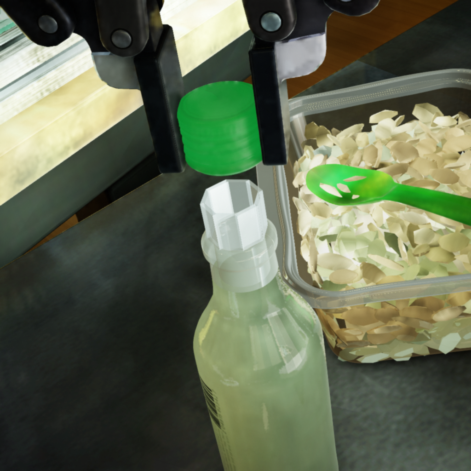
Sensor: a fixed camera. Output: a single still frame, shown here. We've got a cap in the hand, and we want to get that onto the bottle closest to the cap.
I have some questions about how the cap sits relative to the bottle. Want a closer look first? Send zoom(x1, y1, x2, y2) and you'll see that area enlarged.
zoom(150, 70, 420, 340)
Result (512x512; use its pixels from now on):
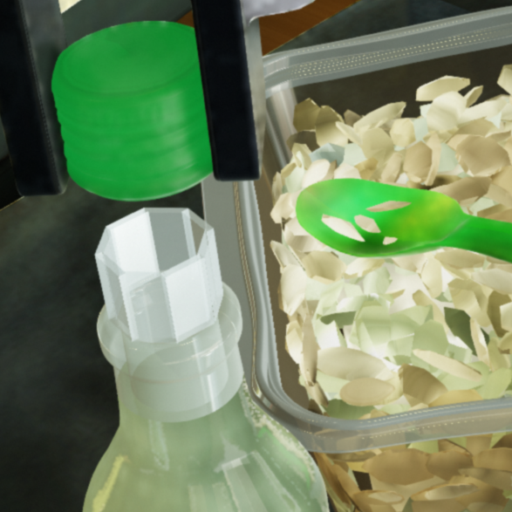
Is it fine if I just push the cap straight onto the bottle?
Not yet. Tilt the cap's top 3° nearer to the camera, pivoting on its lower end. Shift the cap 0.16 cm to the left and 1.01 cm further from the camera. Then guide it straight on.
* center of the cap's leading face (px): [149, 160]
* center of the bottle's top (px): [154, 241]
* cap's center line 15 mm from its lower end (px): [133, 74]
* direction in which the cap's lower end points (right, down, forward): [0.15, 0.79, 0.60]
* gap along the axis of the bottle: 2.28 cm
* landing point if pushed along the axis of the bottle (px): [170, 276]
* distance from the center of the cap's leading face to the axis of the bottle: 1.02 cm
